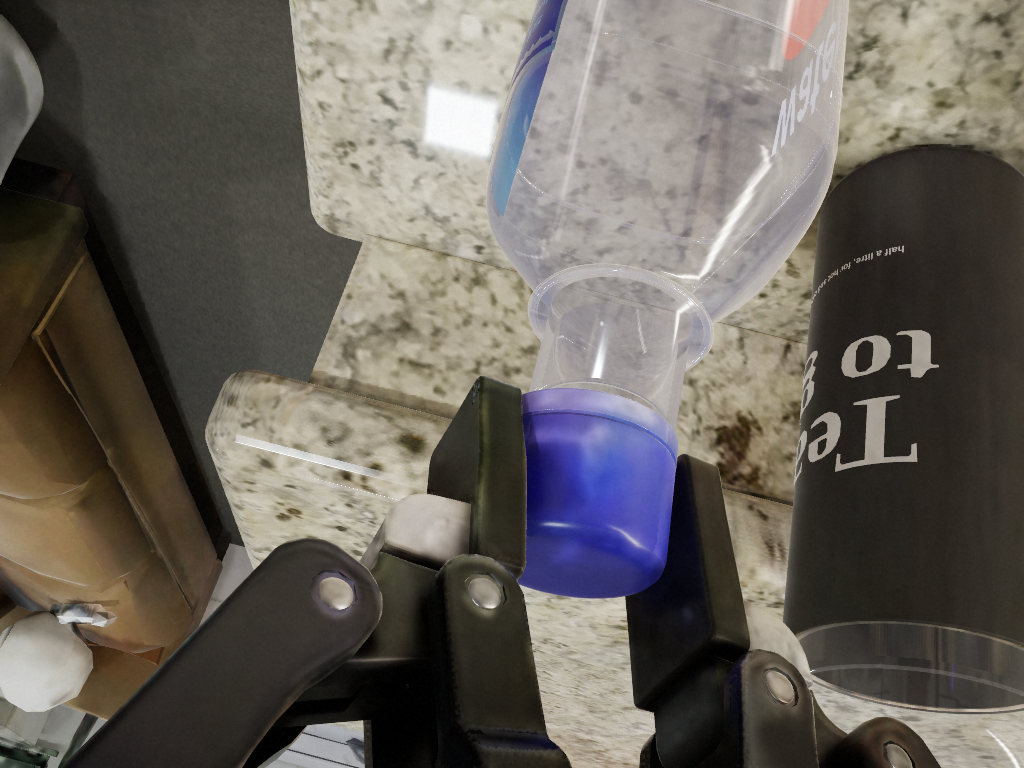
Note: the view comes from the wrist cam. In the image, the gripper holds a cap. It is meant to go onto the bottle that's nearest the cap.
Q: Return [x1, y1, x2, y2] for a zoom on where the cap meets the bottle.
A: [410, 300, 750, 640]
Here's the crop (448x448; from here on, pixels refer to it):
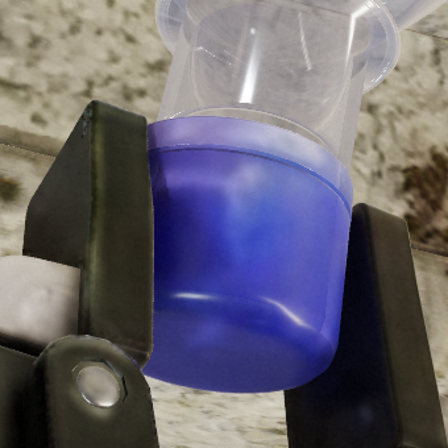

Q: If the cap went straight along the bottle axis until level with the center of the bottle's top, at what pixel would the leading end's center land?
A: (236, 152)

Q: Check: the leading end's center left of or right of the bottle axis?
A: left

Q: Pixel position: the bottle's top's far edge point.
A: (240, 201)

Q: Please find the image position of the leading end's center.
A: (230, 179)

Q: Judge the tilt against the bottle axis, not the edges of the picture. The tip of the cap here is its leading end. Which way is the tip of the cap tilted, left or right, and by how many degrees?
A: Left, 4 degrees

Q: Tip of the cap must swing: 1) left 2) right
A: 2

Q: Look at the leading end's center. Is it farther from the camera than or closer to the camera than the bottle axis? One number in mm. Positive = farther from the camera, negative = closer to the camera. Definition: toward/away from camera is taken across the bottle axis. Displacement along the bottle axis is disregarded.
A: -0.3

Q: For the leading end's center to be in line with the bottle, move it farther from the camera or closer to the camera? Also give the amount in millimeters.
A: farther, 0.3 mm

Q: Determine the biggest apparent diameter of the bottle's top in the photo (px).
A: 200 px

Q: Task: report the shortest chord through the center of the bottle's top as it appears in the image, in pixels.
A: 99 px

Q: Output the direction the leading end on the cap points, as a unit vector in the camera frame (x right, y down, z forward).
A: [0.16, -0.85, 0.51]

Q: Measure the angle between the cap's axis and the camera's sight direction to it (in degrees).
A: 62°

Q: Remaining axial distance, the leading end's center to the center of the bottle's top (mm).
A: 3.9 mm

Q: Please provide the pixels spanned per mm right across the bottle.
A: 7.9

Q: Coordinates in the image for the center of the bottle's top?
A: (250, 156)
